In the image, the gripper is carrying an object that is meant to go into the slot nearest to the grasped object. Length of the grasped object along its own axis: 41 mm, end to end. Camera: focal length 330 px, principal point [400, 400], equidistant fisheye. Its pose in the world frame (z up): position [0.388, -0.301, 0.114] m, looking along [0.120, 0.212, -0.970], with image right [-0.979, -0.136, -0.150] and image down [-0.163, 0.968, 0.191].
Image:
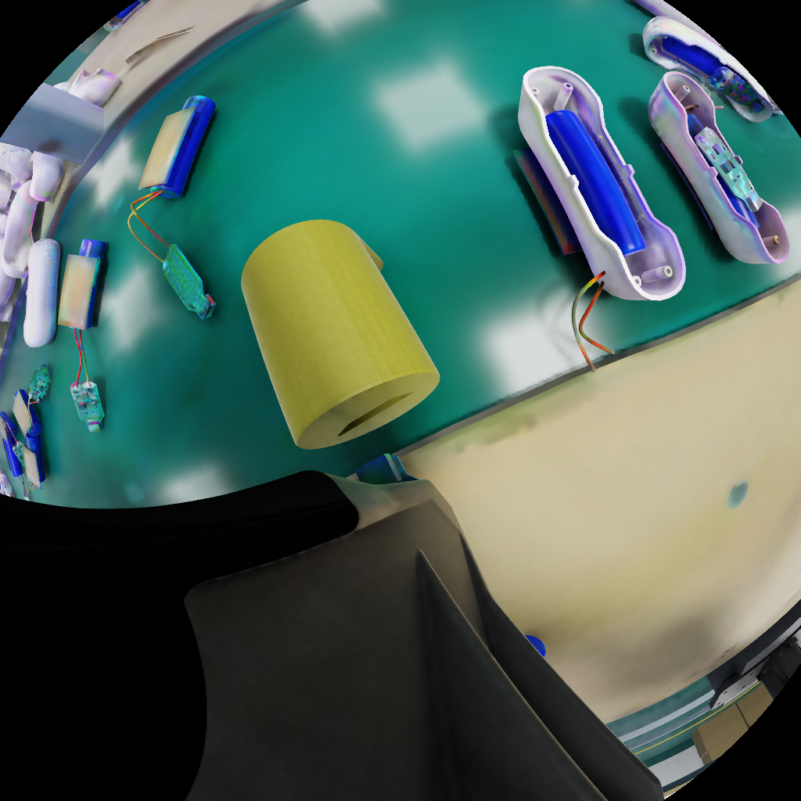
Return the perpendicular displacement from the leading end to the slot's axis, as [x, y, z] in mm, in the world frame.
[-4.0, -5.3, 4.3]

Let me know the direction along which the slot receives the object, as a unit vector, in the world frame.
[0.61, -0.73, -0.33]

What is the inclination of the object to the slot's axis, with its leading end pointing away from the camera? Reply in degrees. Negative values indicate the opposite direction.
-1

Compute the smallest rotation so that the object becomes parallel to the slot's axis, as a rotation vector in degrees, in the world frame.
[1, 1, 0]

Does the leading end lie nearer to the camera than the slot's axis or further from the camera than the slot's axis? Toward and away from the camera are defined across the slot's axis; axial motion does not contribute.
further

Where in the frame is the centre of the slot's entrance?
[370, 414]

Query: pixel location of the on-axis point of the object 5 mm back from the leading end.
[381, 479]

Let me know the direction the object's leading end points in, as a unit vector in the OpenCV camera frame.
[-0.44, -0.87, 0.22]

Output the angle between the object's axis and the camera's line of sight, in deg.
85

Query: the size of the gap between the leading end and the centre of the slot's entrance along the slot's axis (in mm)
9.3

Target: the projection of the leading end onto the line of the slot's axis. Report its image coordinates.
[387, 450]

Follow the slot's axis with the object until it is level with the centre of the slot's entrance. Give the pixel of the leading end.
[356, 428]

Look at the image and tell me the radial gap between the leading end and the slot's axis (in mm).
7.9
